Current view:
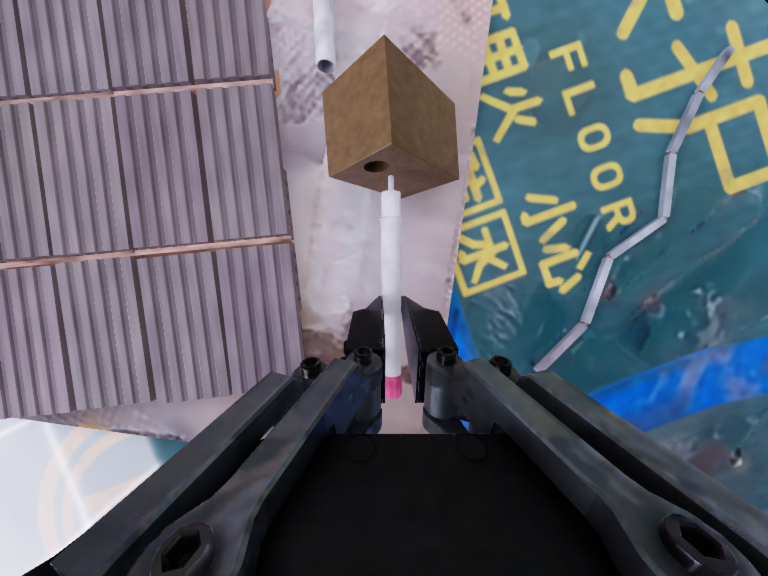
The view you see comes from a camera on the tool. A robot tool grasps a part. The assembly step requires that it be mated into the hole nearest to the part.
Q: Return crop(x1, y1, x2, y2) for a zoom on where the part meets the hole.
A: crop(330, 120, 460, 250)
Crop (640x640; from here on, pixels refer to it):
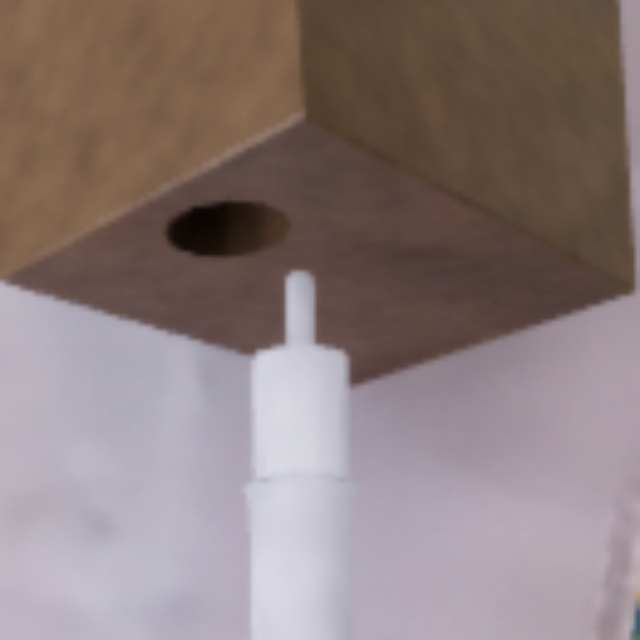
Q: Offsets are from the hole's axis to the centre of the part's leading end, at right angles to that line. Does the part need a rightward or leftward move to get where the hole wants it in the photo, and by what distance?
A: Leftward, 6.8 mm
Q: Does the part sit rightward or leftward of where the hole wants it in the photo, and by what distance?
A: Rightward, 6.8 mm
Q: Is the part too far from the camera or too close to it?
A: Too far from the camera, by 1.8 mm.
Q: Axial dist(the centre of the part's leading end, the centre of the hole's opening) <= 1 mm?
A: no
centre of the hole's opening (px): (228, 230)
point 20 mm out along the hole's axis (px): (242, 434)
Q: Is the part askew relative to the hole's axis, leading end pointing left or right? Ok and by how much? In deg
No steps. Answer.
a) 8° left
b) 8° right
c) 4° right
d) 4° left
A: c
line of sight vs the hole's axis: 67°
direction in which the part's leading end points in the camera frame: [-0.01, -0.99, -0.12]
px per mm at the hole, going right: 10.1
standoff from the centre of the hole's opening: 3.7 mm
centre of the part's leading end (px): (299, 270)
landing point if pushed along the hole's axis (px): (296, 232)
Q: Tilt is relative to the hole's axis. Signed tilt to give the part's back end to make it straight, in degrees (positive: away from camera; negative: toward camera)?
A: -5°
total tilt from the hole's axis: 6°
